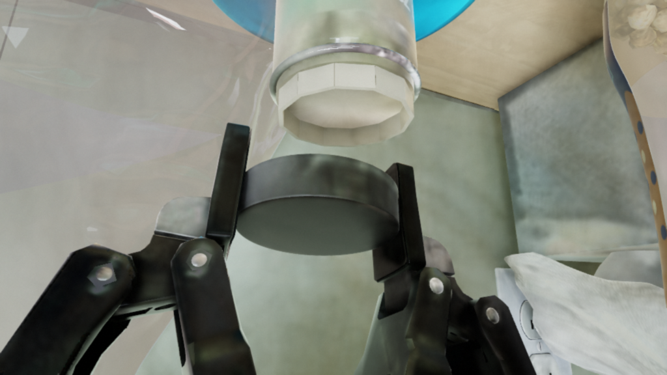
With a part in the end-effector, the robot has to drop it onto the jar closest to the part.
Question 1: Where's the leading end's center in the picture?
(318, 195)
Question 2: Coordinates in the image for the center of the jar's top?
(344, 121)
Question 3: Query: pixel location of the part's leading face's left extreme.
(240, 193)
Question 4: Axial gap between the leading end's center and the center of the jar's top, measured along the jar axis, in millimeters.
23.6 mm
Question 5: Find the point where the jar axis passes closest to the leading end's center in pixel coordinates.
(345, 191)
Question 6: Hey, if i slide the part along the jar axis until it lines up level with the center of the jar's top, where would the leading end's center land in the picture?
(319, 127)
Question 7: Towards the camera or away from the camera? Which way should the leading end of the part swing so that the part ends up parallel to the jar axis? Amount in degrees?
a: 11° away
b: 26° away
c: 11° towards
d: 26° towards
c
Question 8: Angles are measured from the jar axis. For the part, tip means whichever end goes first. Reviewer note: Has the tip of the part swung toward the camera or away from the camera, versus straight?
The tip has swung 11° away from the camera.
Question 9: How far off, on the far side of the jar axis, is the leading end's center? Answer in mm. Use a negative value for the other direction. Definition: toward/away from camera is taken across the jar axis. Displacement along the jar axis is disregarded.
4.2
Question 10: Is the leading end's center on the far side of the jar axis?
yes
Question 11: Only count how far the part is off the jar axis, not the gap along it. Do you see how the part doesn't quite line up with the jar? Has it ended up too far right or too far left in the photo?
It's ended up too far left.
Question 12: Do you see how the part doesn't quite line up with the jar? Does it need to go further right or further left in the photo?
It needs to go further right.
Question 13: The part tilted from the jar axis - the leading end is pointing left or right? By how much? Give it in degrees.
right, 1°
